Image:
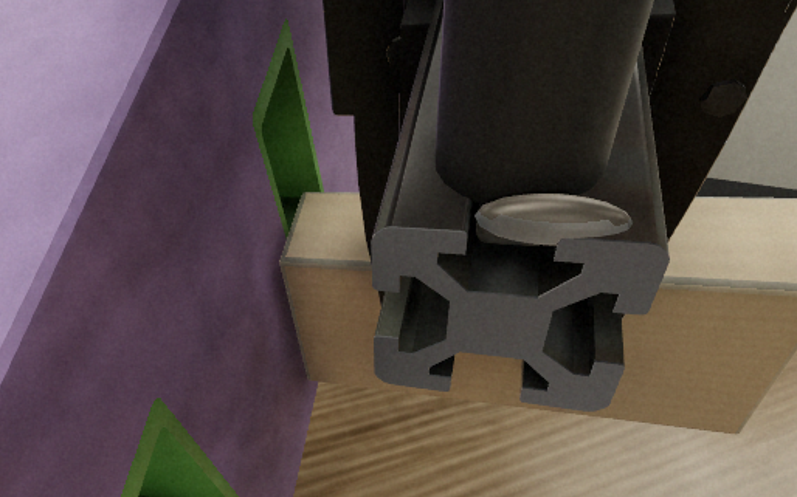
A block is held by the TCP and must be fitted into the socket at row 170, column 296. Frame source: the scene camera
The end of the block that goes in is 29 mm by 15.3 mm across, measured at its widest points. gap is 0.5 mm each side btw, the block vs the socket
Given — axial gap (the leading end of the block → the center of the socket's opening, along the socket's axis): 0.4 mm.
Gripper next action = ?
Turn the block 7° counterclockwise, as seen from its rear end. Move the block 18.1 mm up in the image and 6.9 mm toward the camera. Then push it straight in.

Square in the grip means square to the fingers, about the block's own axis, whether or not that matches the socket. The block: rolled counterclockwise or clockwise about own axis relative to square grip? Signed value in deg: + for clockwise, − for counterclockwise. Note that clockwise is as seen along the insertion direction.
-4

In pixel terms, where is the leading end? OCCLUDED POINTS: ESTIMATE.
(304, 291)

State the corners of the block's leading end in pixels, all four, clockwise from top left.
(301, 188), (325, 313), (306, 381), (276, 261)

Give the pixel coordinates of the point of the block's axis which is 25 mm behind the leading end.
(471, 303)

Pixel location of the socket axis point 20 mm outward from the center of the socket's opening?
(440, 170)

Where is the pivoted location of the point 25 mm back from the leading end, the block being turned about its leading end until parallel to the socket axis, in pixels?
(471, 302)

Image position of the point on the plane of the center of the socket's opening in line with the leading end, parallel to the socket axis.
(301, 291)
